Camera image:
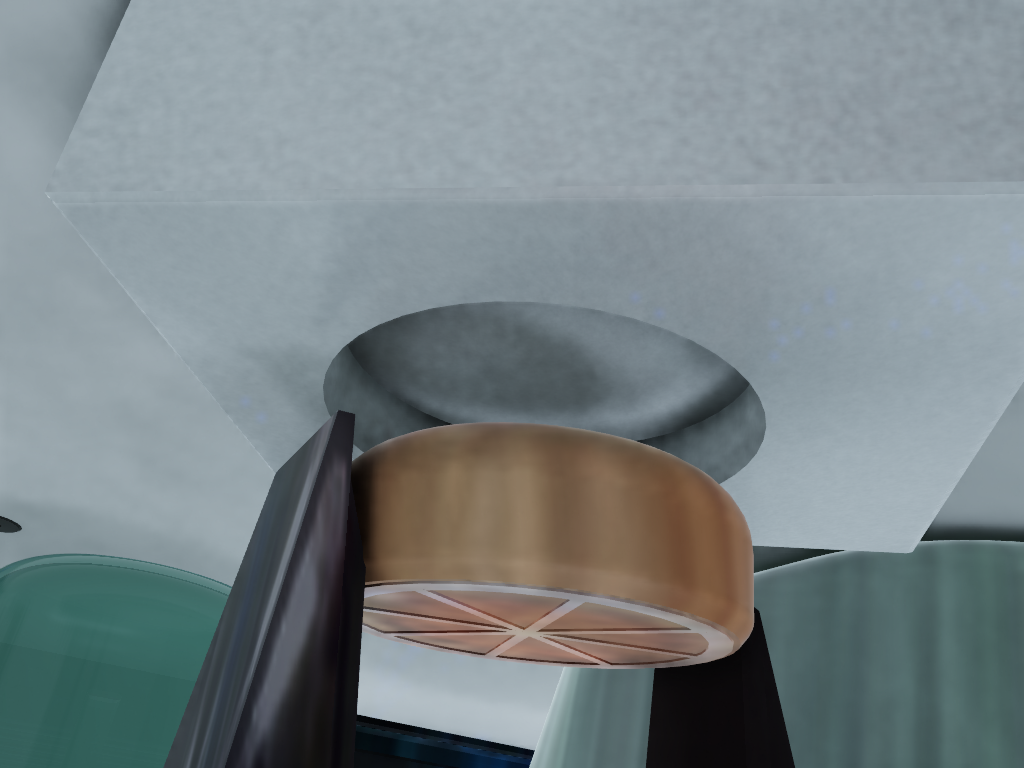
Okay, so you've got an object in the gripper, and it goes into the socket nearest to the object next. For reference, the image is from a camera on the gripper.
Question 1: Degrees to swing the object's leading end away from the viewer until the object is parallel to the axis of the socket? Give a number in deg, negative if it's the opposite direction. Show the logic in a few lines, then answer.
Leading end at (540, 482)
20 mm back along its center line: (526, 630)
If it were straight, that would be at (526, 627)
The difference has a component of 3.7 px away from the viewer
At about 2.14 px/mm, that's 3.7 / 2.14 = 1.7 mm
Its tail end leans asin(1.7 / 20) = 5° that way, so its leading end points toward the viewer
Final answer: 5
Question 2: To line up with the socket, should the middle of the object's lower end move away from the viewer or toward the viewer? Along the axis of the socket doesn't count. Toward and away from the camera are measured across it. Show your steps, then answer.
Leading end at (540, 482), socket at (540, 427)
Gap along the axis ≈ 7.1 mm
Pushed straight in, it lands at (544, 435)
Its miss has a component of 8.4 px away from the viewer
Scale that way ≈ 3.26 px/mm
Offset = 8.4 / 3.26 = 2.6 mm
Final answer: Toward
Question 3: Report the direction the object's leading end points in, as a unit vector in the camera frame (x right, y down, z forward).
[0.10, -0.90, 0.42]
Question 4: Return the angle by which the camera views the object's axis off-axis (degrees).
71
